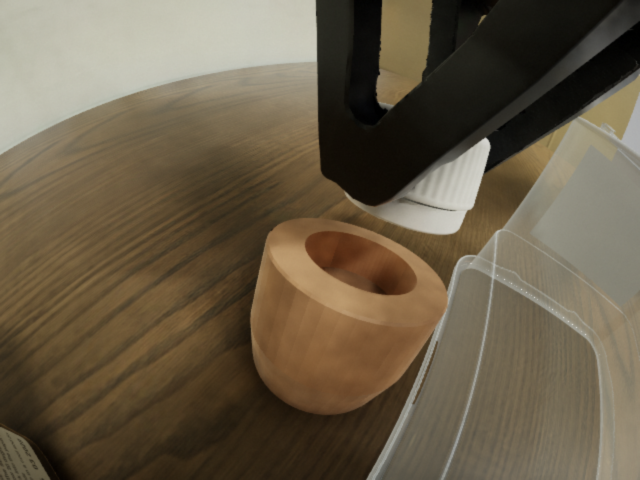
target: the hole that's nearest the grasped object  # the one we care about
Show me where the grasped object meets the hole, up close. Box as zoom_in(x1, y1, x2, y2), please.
zoom_in(250, 130, 530, 410)
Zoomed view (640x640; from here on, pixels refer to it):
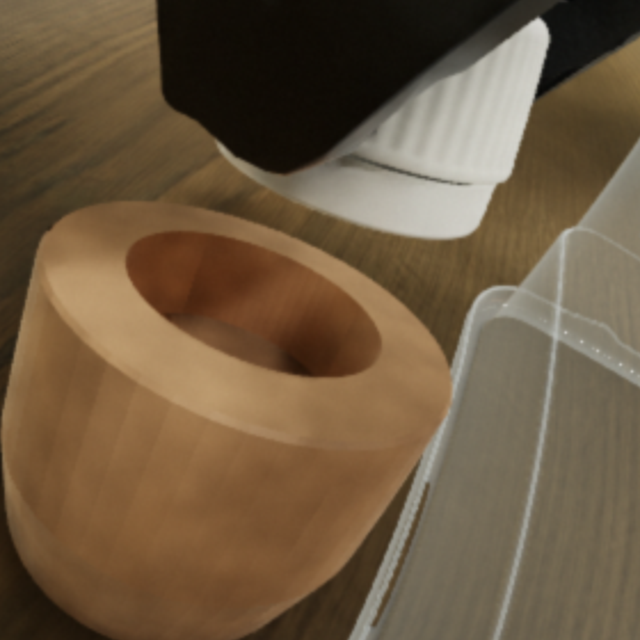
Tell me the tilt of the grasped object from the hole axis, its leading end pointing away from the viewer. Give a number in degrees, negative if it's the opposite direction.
+7
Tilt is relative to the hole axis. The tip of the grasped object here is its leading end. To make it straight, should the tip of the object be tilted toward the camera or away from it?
The tip should be tilted 7° toward the camera.
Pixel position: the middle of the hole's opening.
[257, 294]
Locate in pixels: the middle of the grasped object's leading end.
[349, 171]
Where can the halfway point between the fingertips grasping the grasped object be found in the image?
[338, 129]
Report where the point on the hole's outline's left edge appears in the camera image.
[134, 242]
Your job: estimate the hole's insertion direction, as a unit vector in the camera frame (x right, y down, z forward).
[-0.28, 0.88, 0.39]
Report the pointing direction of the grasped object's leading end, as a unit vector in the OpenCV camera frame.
[-0.19, 0.85, 0.48]
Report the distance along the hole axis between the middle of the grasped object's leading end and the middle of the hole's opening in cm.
1.76 cm
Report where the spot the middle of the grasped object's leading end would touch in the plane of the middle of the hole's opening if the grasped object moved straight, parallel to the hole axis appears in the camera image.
[289, 314]
